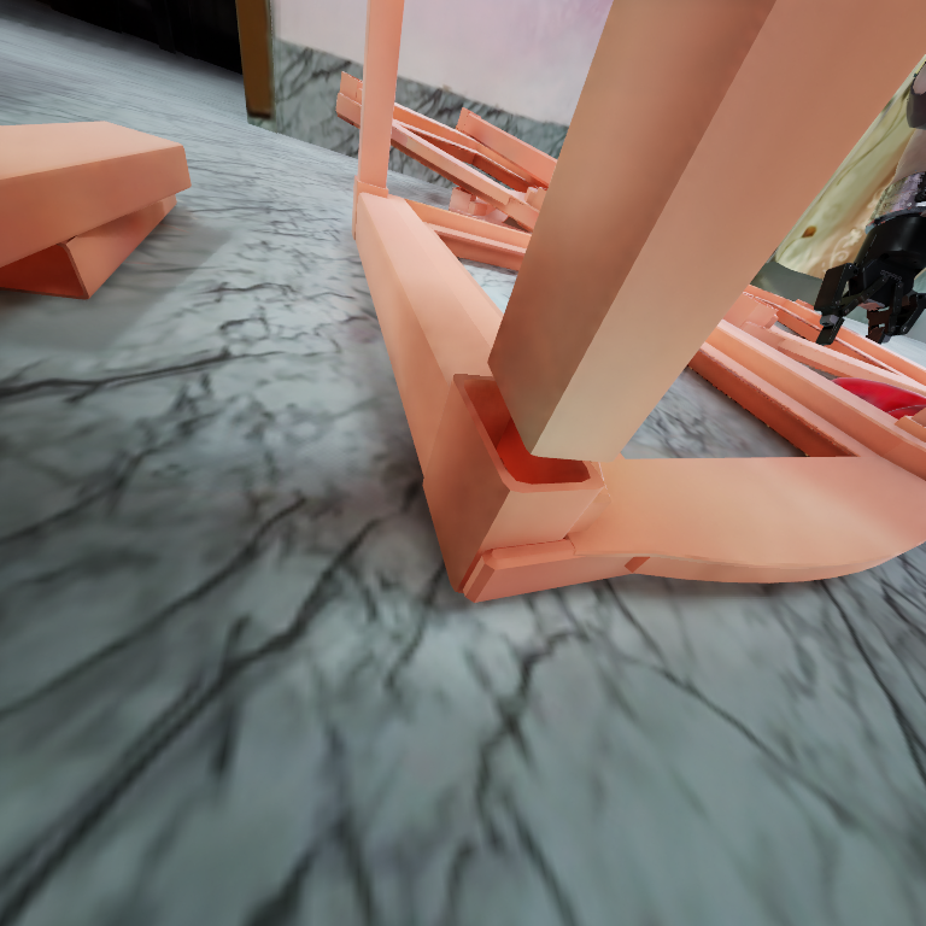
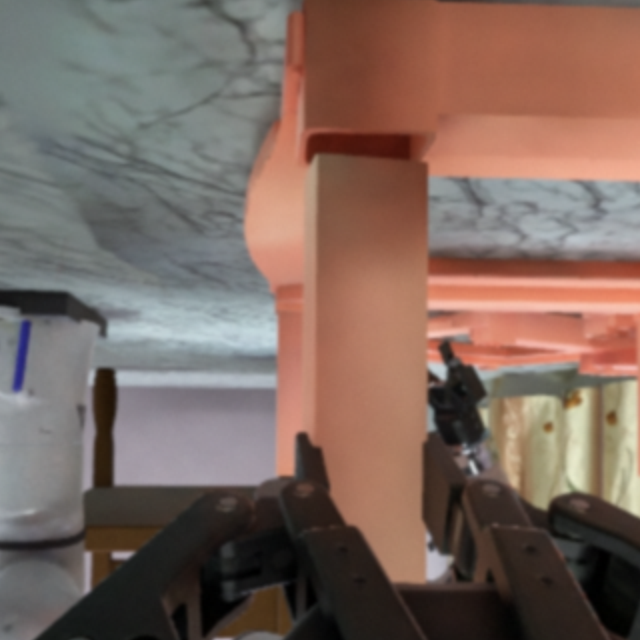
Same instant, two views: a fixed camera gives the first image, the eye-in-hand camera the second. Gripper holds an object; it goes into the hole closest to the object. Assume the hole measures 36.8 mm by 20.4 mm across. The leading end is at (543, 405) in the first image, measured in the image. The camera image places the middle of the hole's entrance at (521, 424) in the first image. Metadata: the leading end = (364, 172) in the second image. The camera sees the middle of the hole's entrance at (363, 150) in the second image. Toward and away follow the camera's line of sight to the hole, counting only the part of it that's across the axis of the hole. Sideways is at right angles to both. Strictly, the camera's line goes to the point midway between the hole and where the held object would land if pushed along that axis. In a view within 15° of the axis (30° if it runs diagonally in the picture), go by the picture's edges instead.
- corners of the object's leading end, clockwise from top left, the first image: (485, 358), (552, 370), (616, 463), (529, 455)
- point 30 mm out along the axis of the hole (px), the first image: (585, 290)
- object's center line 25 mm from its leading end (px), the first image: (600, 292)
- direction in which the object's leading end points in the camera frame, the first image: [-0.27, 0.71, 0.65]
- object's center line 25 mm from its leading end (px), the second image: (363, 249)
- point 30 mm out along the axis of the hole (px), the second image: (362, 245)
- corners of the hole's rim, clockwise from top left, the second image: (307, 131), (432, 134), (412, 166), (302, 164)
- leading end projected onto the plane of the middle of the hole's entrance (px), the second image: (364, 157)
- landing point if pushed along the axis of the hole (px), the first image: (534, 422)

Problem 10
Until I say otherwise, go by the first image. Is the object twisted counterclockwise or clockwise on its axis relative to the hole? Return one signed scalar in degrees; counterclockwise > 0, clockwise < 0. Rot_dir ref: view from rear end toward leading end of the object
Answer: -7

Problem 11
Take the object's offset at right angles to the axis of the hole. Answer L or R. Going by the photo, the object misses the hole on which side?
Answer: R

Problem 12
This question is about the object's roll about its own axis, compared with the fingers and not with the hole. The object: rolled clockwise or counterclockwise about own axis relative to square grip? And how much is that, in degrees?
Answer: 7 degrees clockwise

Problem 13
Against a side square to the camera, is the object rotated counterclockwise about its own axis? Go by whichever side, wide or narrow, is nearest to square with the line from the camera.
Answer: yes

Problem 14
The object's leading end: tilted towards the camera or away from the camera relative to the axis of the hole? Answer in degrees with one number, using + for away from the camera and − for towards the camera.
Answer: 0

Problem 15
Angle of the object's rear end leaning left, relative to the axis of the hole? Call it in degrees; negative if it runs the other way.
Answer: 0

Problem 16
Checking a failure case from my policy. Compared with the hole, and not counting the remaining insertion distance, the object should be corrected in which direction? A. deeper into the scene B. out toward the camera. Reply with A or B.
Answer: B

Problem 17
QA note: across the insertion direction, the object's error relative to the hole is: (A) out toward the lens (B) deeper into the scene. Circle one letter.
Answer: B
